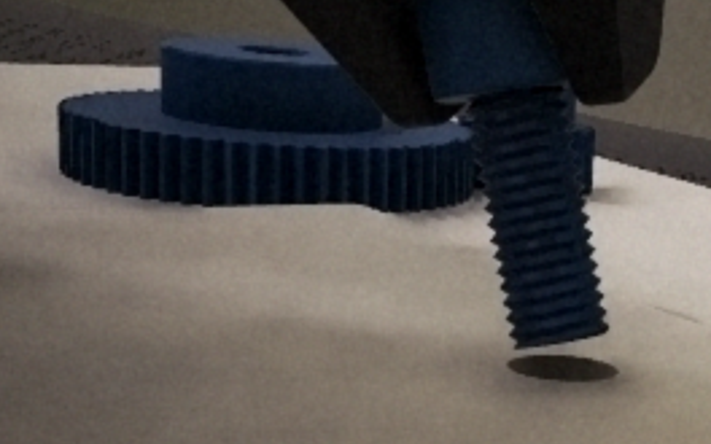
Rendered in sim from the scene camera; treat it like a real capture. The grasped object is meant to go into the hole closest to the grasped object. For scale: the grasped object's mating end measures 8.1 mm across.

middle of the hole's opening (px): (563, 366)
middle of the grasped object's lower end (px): (561, 340)
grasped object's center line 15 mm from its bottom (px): (526, 155)
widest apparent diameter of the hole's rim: 109 px
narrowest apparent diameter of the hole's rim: 25 px
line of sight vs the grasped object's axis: 86 degrees
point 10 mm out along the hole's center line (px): (569, 249)
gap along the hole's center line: 3.3 mm
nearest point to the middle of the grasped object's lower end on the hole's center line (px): (565, 328)
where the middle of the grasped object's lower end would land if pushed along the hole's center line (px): (559, 379)
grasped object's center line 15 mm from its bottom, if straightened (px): (571, 156)
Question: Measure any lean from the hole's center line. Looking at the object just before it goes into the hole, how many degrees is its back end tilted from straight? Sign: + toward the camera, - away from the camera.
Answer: -9°
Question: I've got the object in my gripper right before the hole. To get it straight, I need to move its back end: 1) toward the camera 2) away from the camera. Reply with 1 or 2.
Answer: 1
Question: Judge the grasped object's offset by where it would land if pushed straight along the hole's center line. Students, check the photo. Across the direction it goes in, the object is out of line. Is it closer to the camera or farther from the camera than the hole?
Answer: Closer
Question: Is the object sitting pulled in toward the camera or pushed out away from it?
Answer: Pulled in toward the camera, 4.4 mm.
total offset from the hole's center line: 4.4 mm
